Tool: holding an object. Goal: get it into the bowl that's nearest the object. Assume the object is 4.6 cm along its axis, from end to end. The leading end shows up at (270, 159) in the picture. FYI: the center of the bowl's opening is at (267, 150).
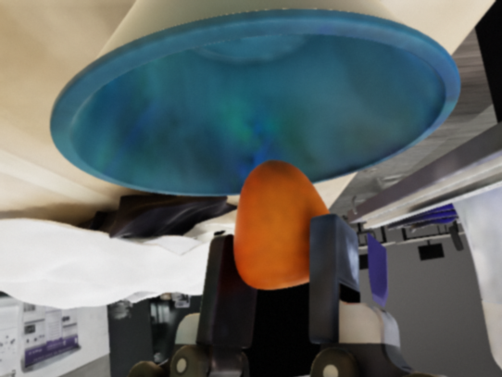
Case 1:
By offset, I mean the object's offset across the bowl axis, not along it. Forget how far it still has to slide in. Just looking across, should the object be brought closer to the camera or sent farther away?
closer
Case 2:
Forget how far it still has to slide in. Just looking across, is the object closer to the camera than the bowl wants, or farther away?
farther away
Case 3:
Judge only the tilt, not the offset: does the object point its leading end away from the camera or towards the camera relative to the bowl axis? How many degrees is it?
4° towards
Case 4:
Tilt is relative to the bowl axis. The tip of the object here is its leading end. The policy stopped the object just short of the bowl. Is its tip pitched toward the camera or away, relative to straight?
Its tip is pitched toward the camera.
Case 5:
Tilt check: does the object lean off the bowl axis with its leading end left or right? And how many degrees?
1° left
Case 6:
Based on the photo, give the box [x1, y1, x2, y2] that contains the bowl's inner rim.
[73, 35, 443, 194]
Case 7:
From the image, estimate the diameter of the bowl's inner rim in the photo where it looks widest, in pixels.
373
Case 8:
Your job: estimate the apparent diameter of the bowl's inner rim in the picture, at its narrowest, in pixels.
152
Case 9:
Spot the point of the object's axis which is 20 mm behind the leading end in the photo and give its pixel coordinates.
(279, 213)
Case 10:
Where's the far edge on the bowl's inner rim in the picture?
(273, 189)
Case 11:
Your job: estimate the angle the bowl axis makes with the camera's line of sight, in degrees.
70
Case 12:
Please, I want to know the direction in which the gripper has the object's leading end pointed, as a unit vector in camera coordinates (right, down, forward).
[-0.17, -0.98, 0.07]
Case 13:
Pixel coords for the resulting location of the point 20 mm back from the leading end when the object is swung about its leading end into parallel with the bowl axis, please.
(278, 213)
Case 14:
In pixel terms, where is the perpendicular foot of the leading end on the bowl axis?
(268, 152)
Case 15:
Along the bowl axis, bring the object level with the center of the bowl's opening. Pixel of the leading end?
(270, 158)
